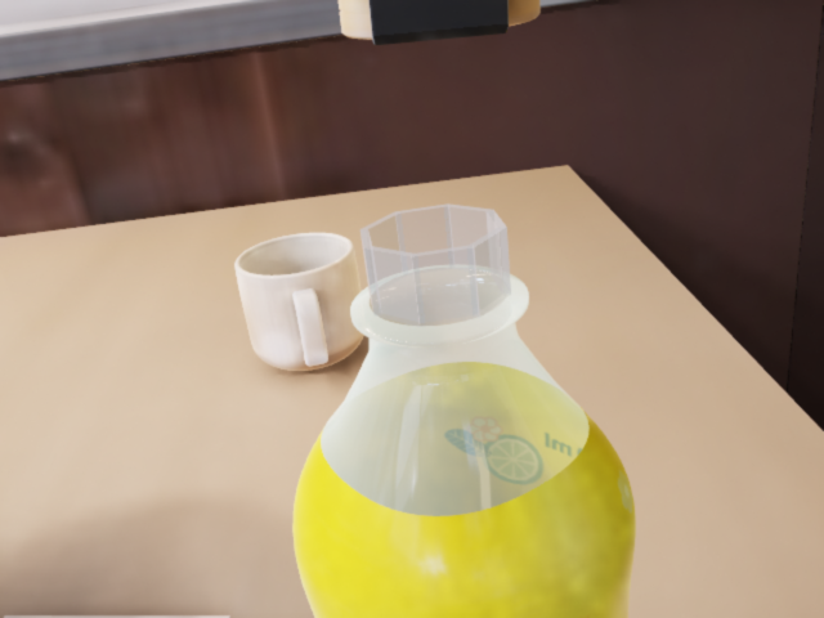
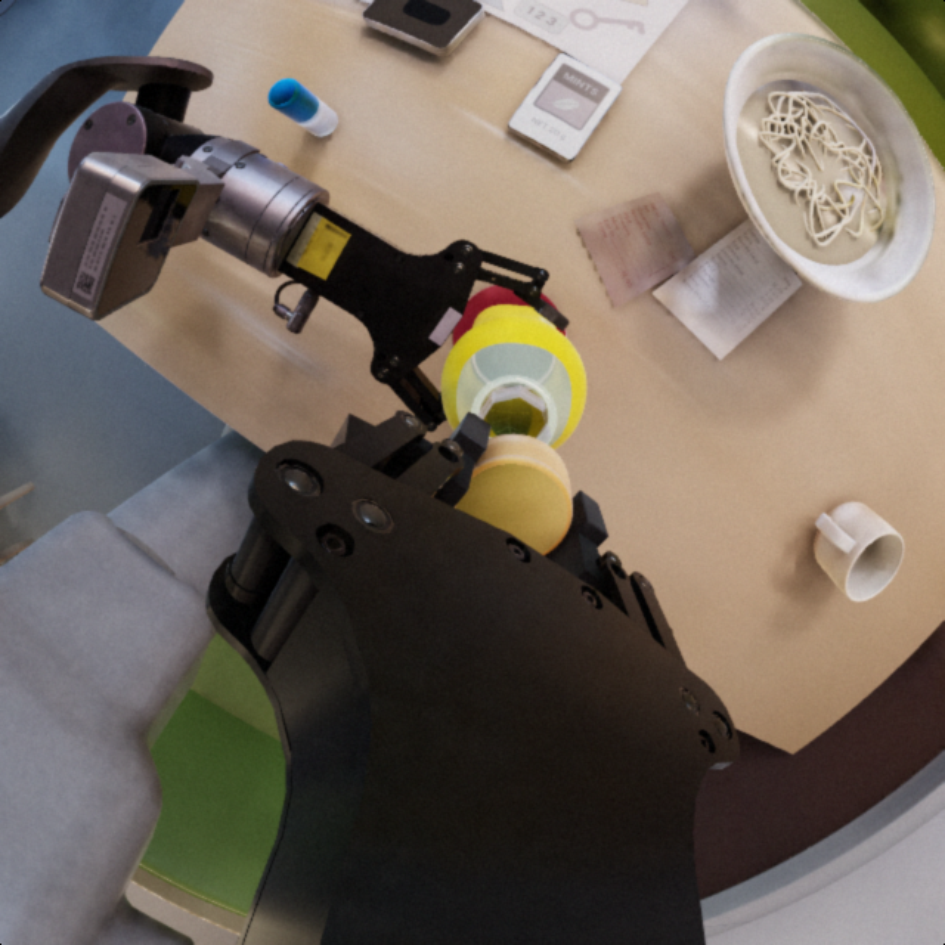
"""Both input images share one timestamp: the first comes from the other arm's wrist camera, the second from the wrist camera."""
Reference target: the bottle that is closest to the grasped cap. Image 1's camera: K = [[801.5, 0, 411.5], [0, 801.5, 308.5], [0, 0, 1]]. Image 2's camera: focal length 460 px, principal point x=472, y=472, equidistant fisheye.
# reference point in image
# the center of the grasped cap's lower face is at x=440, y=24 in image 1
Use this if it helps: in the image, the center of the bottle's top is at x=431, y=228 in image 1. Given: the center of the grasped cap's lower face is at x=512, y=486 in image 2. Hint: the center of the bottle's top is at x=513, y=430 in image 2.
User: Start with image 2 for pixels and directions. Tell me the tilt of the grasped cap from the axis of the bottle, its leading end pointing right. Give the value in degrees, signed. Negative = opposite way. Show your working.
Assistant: Leading end at x=512, y=486
10 mm back along its center line: x=512, y=503
If it were straight, that would be at x=512, y=503
The difference has a component of 0.4 px left
At about 3.87 px/mm, that's 0.4 / 3.87 = 0.1 mm
Its rear end leans asin(0.1 / 10) = 1° that way, so its leading end points right
Answer: 1

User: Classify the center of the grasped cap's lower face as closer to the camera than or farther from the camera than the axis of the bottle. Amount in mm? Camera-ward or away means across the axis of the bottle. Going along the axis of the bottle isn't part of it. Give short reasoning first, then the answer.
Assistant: Image 2: leading end at x=512, y=486, bottle at x=513, y=430
Image 1: leading end at x=440, y=24, bottle at x=431, y=228
Let g be the gap along the axis, d the offset away from image 2's camera, and s the offset to the right in image 2
s ≈ -0.1 mm
In image 2 it looks 15.8 mm out along the axis: 0.31 g + 0.95 d = 15.8
In image 1 it looks 32.0 mm out along the axis: 0.94 g + 0.21 d + 0.26 s = 32.0
Solving: g = 32.7 mm, d = 5.9 mm
Answer: 5.9 mm farther

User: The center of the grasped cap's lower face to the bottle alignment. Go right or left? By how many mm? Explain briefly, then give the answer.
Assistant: Leading end at x=512, y=486, bottle at x=513, y=430
Gap along the axis ≈ 32.6 mm
Pushed straight on, it lands at x=513, y=446
Its miss has a component of 0.4 px left
Scale that way ≈ 2.93 px/mm
Offset = 0.4 / 2.93 = 0.1 mm
Answer: 0.1 mm right

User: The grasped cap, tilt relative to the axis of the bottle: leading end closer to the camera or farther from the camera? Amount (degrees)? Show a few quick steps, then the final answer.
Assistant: If it were straight, the grasped cap would be seen about 25° from end-on
It's seen about 26° from end-on
Its rear end leans 26 - 25 = 1° farther from the camera, so its leading end points closer to the camera
Answer: 1° closer

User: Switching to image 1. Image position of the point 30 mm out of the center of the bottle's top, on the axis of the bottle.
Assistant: x=412, y=47

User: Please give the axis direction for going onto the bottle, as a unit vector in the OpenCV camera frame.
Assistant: [0.11, 0.90, 0.42]

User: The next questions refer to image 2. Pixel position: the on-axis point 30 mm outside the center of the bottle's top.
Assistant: x=513, y=463

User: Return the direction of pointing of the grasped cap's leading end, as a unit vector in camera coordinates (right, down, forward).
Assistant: [0.09, -0.40, 0.91]

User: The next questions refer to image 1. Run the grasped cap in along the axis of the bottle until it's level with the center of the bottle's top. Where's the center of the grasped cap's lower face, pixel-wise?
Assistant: x=457, y=218

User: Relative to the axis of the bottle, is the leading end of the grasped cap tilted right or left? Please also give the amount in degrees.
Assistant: 1° left

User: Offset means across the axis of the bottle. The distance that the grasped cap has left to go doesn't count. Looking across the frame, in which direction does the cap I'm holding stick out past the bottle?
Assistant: To the right.

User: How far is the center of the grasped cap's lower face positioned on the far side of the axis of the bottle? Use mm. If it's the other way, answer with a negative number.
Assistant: 3.8
